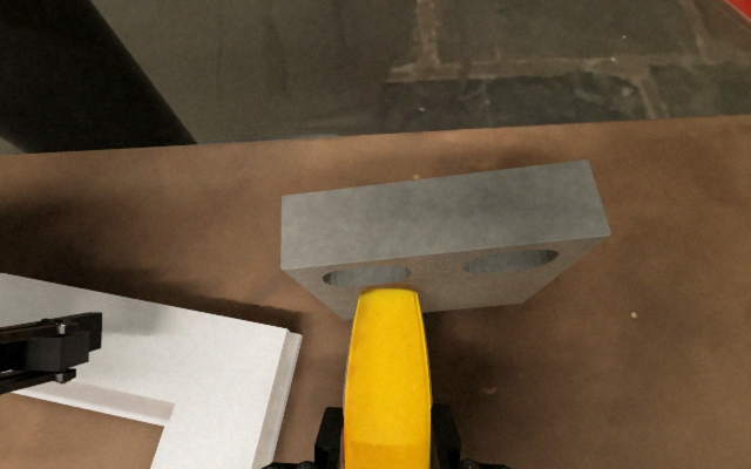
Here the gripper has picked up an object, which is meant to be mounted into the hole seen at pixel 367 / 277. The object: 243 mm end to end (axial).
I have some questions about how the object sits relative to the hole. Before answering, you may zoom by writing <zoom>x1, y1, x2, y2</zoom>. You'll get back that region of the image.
<zoom>200, 159, 510, 469</zoom>
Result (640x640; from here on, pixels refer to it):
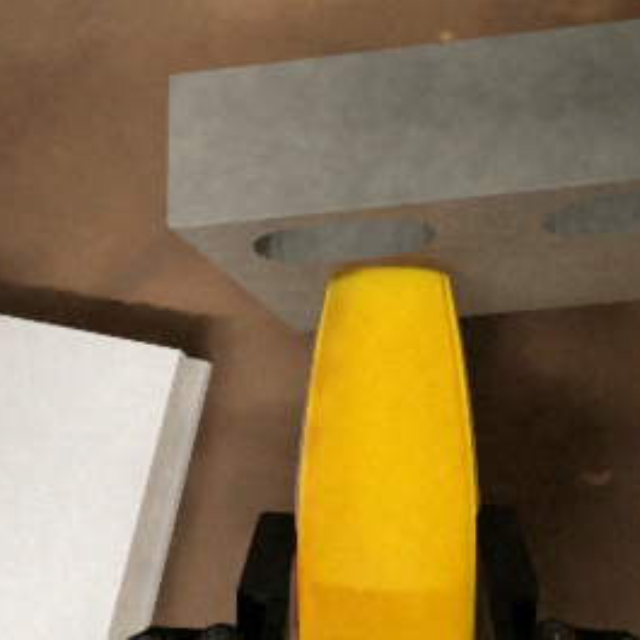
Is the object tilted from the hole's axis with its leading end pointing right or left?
Right
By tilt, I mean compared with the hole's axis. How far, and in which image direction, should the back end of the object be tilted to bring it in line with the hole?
5° to the right
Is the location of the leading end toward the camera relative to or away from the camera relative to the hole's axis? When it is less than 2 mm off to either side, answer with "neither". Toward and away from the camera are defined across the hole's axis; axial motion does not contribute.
Away
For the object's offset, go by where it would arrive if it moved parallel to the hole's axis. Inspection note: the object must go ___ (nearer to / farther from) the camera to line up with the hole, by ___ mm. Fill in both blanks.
Nearer to, 19.7 mm
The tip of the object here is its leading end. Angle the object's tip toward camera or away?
toward
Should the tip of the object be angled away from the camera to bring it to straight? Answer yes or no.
no
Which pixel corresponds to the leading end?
[388, 270]
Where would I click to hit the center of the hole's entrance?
[345, 243]
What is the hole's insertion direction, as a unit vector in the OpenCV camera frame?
[-0.08, -0.93, 0.36]
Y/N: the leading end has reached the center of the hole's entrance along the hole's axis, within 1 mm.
Yes
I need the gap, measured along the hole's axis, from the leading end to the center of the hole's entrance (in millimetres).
1.0 mm
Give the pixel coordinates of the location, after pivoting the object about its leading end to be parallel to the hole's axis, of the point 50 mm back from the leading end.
[413, 545]
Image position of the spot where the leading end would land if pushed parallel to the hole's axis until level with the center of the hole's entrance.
[388, 265]
